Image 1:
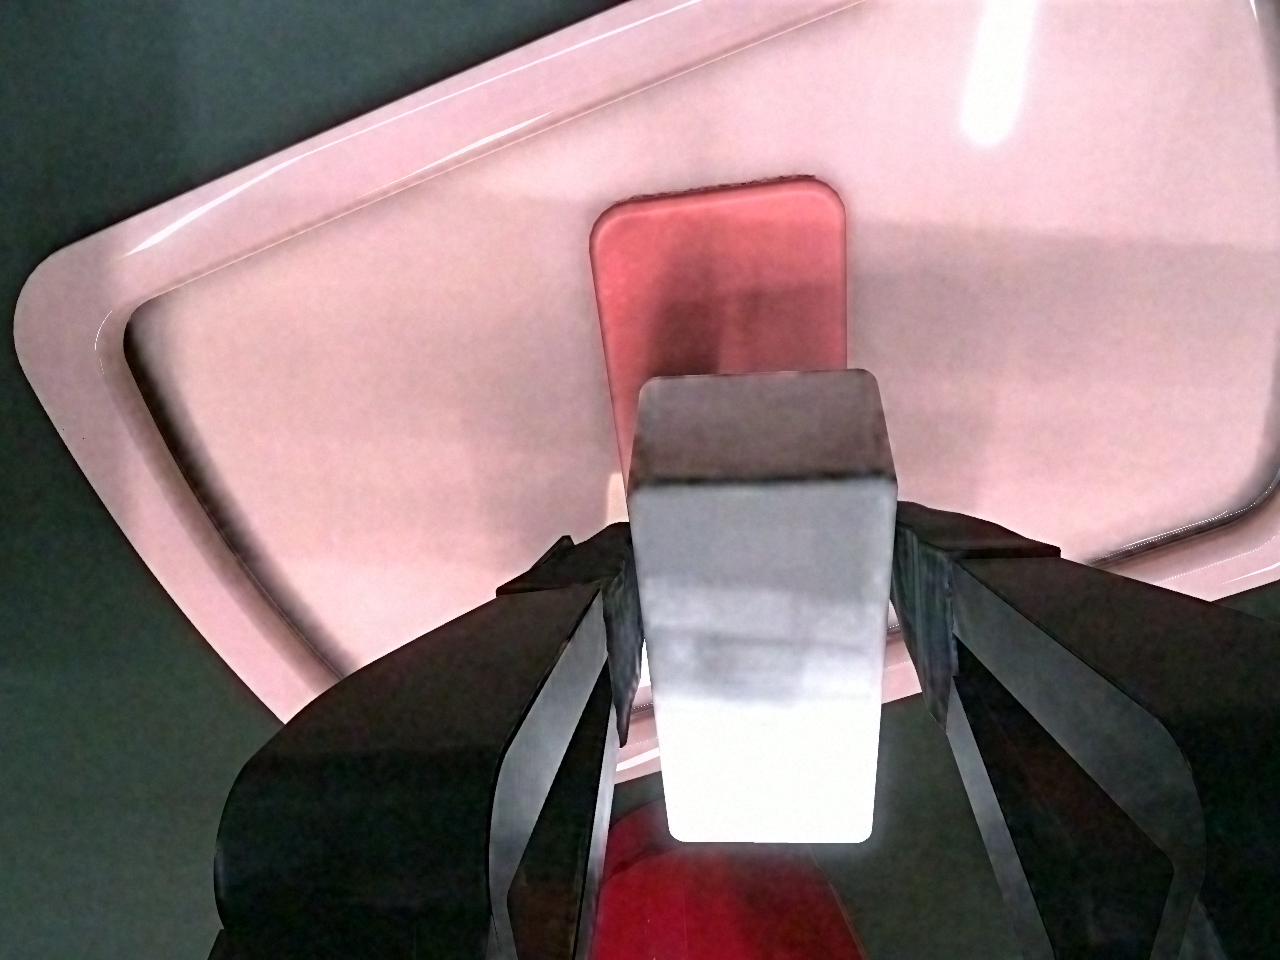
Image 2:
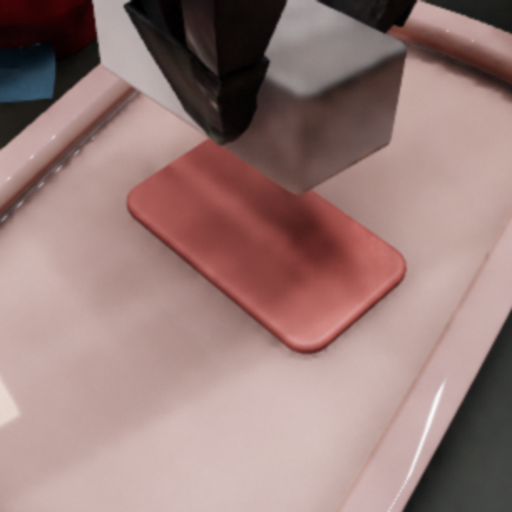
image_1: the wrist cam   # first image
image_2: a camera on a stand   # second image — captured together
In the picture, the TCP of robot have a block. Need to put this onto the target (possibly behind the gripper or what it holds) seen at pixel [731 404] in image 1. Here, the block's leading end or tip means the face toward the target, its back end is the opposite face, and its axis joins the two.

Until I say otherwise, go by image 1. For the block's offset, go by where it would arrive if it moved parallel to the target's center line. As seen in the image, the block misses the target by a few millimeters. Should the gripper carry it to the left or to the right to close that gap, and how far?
To the right, 2 mm
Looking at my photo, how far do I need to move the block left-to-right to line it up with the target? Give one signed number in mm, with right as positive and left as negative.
+2 mm
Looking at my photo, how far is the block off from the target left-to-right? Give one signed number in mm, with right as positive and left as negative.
-2 mm
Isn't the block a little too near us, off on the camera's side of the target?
No
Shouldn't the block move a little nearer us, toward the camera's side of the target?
Yes
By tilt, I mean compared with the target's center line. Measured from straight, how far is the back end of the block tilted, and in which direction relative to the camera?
3°, away from the camera
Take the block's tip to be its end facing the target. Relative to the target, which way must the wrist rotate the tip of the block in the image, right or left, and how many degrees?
Left, 8 degrees
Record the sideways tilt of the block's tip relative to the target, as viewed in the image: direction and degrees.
Right, 8°
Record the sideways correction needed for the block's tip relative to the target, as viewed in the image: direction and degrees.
Left, 8°
